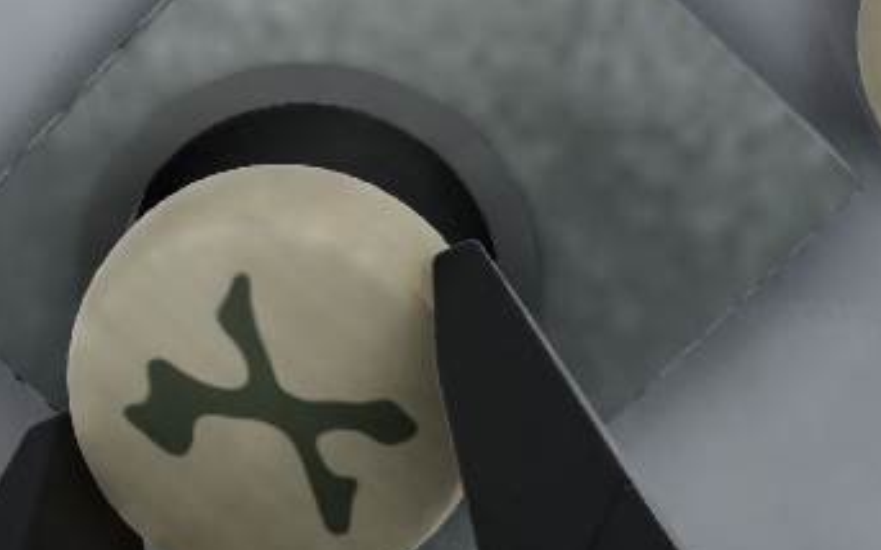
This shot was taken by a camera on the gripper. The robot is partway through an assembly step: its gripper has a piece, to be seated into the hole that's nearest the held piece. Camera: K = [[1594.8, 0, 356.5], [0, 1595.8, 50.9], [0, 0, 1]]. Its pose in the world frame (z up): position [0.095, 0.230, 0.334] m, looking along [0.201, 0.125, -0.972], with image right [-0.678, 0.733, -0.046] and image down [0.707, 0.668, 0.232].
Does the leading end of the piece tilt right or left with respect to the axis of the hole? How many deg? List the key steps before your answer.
Leading end at [296, 344]
10 mm back along its center line: [274, 393]
If it were straight, that would be at [286, 393]
The difference has a component of 12.4 px left
At about 11.85 px/mm, that's 12.4 / 11.85 = 1.0 mm
Its tail end leans asin(1.0 / 10) = 6° that way, so its leading end points right
Answer: right, 6 degrees
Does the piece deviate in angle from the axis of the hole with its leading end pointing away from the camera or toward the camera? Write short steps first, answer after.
If it were straight, the piece would be seen about 24° from end-on
It's seen about 27° from end-on
Its tail end leans 27 - 24 = 3° away from the camera, so its leading end points toward the camera
Answer: toward
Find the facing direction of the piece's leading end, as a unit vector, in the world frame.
[-0.08, 0.07, -0.99]
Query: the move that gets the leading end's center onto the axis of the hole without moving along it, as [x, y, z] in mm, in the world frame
[1.4, 0.8, 0.0]
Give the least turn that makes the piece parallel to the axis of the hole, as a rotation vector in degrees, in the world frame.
[-4, -5, 0]
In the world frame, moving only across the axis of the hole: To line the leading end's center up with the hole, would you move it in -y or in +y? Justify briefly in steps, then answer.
Move right ≈ -0.1 mm, along [-0.52, 0.85, 0.00]
Move away from the camera ≈ 1.6 mm, along [0.85, 0.52, 0.00]
y: -0.1 × 0.85 + 1.6 × 0.52 = 0.7 mm
Answer: +y
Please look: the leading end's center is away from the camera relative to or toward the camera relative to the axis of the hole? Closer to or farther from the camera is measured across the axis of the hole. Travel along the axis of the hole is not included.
toward
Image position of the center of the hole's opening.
[307, 286]
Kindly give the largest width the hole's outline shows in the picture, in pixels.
380 px
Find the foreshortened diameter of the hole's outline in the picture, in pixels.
354 px
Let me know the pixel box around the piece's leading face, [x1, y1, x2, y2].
[110, 159, 490, 519]
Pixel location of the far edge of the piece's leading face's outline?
[263, 513]
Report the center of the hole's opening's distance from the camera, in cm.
16.4 cm
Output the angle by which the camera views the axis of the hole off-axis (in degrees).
22 degrees
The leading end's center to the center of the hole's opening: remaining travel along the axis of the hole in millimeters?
17.9 mm
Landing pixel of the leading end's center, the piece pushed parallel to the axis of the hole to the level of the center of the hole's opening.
[311, 272]
